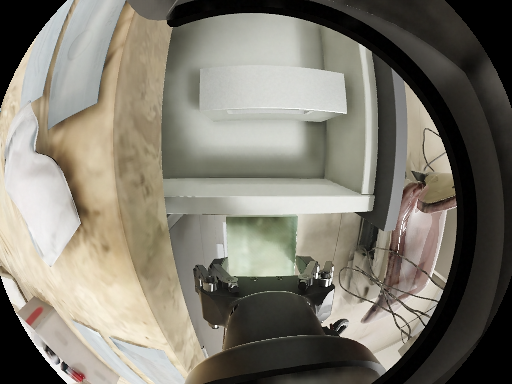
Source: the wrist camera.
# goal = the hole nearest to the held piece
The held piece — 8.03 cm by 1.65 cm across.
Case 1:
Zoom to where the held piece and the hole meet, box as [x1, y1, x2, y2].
[140, 80, 370, 310]
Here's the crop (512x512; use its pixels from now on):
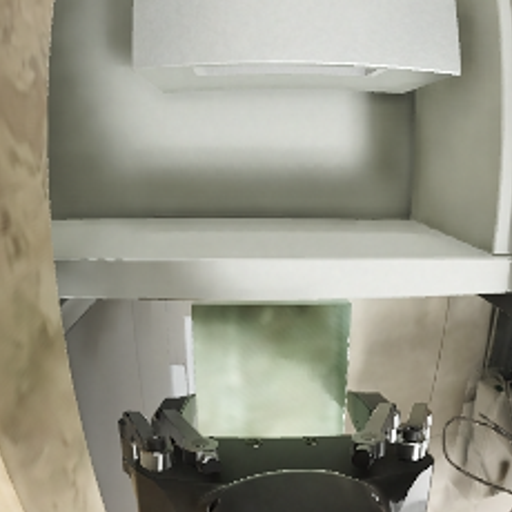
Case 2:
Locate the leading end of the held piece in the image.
[271, 300]
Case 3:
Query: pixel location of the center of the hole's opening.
[290, 69]
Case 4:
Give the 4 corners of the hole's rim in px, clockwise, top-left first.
[201, 67], [378, 69], [367, 75], [205, 75]
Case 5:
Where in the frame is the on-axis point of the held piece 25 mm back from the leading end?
[271, 346]
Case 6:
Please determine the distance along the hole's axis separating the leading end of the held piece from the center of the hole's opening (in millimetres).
114.0
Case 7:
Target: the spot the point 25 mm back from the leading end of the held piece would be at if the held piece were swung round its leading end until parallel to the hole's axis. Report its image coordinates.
[272, 344]
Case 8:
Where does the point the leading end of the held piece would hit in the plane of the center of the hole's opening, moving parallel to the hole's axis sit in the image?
[266, 70]
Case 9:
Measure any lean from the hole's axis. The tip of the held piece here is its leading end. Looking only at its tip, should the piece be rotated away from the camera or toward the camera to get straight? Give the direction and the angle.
Toward the camera, 6.9°
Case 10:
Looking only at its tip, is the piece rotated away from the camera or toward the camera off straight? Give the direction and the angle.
Away from the camera, 6.9°
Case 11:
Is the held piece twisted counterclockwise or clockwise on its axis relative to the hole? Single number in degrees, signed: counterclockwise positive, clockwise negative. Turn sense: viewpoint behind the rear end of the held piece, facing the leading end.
3.6
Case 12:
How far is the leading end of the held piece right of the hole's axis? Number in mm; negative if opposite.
-11.0
